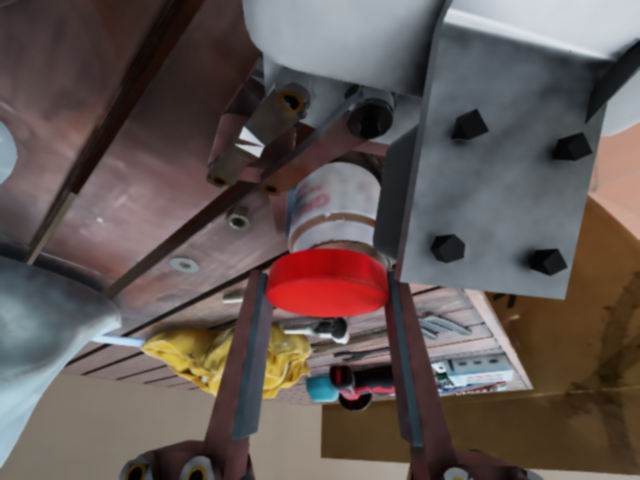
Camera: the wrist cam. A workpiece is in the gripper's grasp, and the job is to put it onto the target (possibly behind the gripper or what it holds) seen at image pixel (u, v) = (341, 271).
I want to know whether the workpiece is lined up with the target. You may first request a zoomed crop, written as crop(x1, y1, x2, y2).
crop(220, 160, 450, 390)
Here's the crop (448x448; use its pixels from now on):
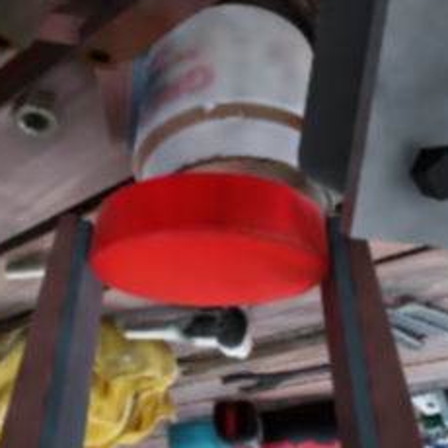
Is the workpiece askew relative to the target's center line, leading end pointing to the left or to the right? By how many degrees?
Right, 1.4°
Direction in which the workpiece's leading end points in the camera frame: [0.02, -0.85, 0.53]
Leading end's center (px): (208, 227)
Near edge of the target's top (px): (236, 156)
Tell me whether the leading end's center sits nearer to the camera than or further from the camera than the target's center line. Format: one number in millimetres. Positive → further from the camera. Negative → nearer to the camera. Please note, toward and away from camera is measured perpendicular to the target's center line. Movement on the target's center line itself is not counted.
-4.7
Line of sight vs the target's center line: 58.1°
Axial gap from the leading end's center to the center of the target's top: 5.5 mm
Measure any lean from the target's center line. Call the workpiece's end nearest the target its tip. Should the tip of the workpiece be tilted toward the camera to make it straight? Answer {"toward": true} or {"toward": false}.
{"toward": false}
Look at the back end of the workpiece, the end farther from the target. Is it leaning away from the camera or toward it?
Away
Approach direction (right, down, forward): [0.01, -0.77, 0.64]
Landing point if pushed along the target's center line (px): (208, 208)
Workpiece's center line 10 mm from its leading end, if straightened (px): (209, 263)
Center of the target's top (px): (236, 217)
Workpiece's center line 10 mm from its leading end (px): (208, 266)
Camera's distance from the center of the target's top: 12.5 cm
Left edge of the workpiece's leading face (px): (98, 227)
